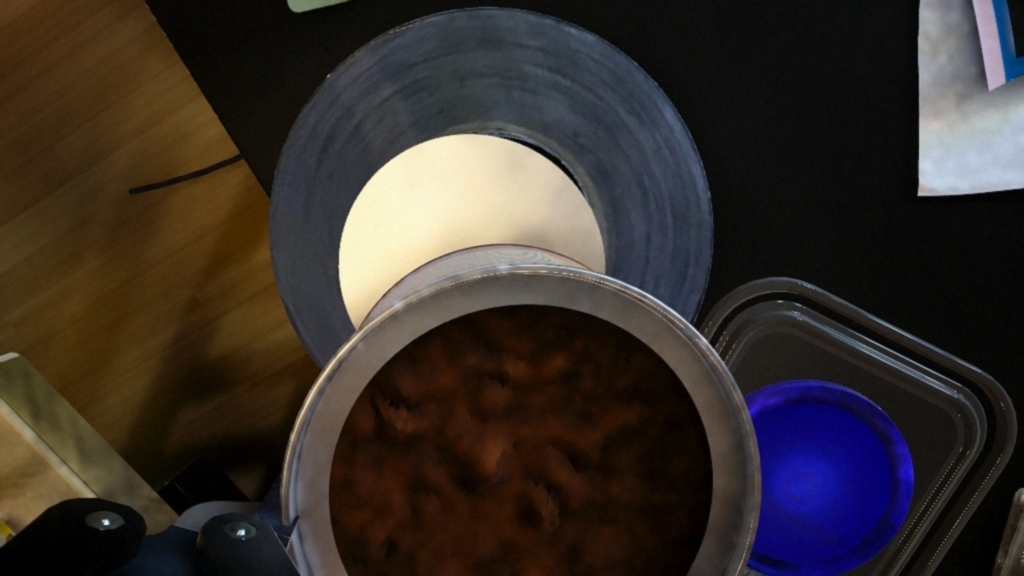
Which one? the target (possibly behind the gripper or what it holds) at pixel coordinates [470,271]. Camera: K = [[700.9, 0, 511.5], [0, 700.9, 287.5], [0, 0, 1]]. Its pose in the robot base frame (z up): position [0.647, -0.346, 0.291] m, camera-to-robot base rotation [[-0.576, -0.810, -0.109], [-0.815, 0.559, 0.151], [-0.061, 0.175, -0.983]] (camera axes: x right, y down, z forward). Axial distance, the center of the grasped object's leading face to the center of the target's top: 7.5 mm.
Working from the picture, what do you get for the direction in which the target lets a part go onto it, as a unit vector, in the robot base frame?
[0.00, 0.00, -1.00]
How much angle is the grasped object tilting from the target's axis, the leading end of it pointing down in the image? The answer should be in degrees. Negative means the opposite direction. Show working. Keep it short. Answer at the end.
Leading end at [502, 403]
50 mm back along its center line: [521, 479]
If it were straight, that would be at [483, 490]
The difference has a component of 10.7 px up in the image
At about 4.82 px/mm, that's 10.7 / 4.82 = 2.2 mm
Its tail end leans asin(2.2 / 50) = 3° that way, so its leading end points down in the image
Answer: 3
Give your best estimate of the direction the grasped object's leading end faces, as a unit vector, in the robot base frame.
[0.05, 0.15, -0.99]
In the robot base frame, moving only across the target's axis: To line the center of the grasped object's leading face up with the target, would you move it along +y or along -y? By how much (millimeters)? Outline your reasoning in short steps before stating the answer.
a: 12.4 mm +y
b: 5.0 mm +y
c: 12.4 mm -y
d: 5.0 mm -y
Move right ≈ -9.1 mm, along [-0.58, -0.82, 0.00]
Move down in the image ≈ -34.2 mm, along [-0.82, 0.58, 0.00]
y: -9.1 × -0.82 + -34.2 × 0.58 = -12.4 mm
Answer: c
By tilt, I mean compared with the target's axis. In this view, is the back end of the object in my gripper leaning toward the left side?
No
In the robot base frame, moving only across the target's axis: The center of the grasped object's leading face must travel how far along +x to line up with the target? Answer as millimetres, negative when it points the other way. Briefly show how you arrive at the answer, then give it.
Move right ≈ -9.1 mm, along [-0.58, -0.82, 0.00]
Move down in the image ≈ -34.2 mm, along [-0.82, 0.58, 0.00]
x: -9.1 × -0.58 + -34.2 × -0.82 = 33.3 mm
Answer: 33.3
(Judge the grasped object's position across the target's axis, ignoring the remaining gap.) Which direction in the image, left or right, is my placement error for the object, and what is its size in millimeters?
Right, 9.1 mm
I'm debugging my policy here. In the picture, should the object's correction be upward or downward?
Upward
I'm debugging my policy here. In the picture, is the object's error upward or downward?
Downward
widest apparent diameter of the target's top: 270 px
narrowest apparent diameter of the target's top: 260 px
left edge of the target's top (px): [337, 270]
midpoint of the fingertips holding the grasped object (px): [478, 518]
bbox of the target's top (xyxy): [339, 134, 605, 399]
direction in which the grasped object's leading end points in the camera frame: [-0.09, -0.13, 0.99]
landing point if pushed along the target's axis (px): [504, 394]
